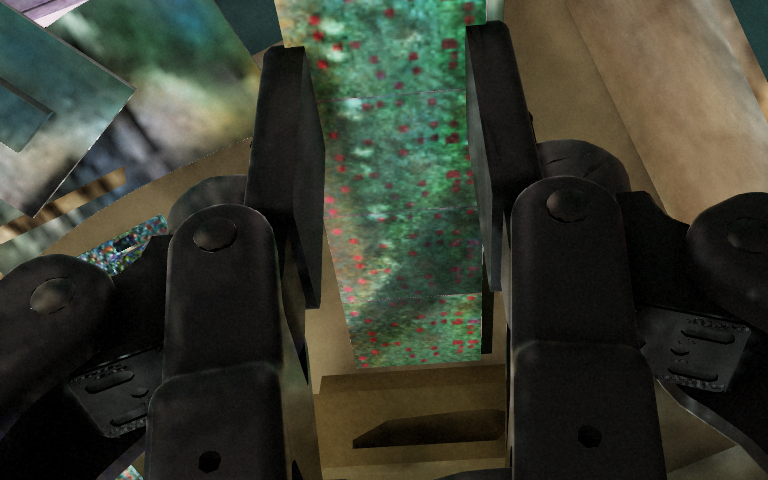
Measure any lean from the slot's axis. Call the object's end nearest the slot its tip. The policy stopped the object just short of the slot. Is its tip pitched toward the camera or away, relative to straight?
Its tip is pitched toward the camera.
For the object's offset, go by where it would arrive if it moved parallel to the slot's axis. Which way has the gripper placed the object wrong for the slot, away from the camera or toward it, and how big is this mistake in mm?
Away from the camera, 17.3 mm.
